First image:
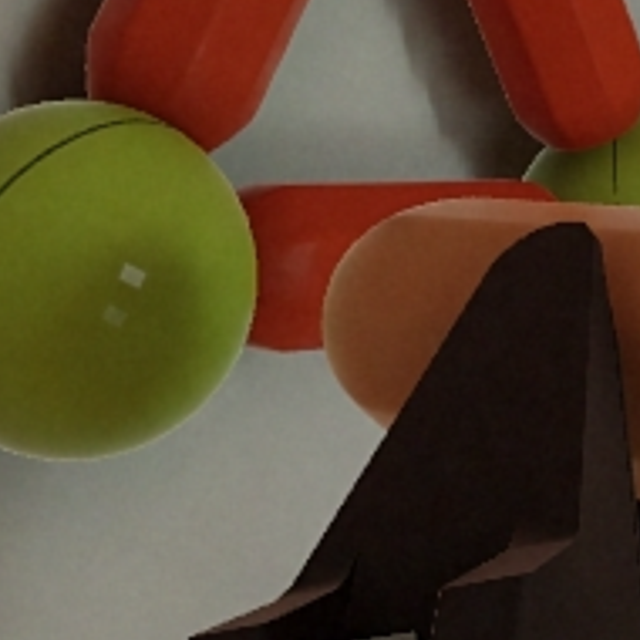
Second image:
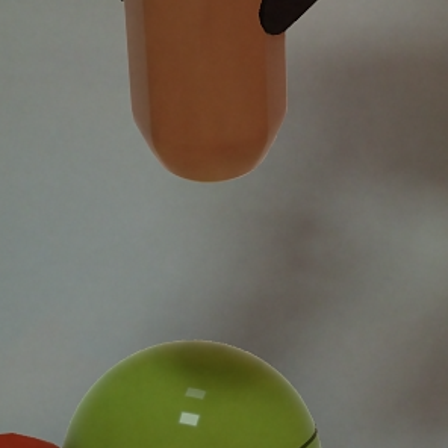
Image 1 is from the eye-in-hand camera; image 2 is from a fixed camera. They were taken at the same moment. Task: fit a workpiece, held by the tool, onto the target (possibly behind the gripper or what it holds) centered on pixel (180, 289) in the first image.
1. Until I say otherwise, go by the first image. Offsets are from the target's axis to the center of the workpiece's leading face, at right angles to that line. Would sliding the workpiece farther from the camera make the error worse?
No
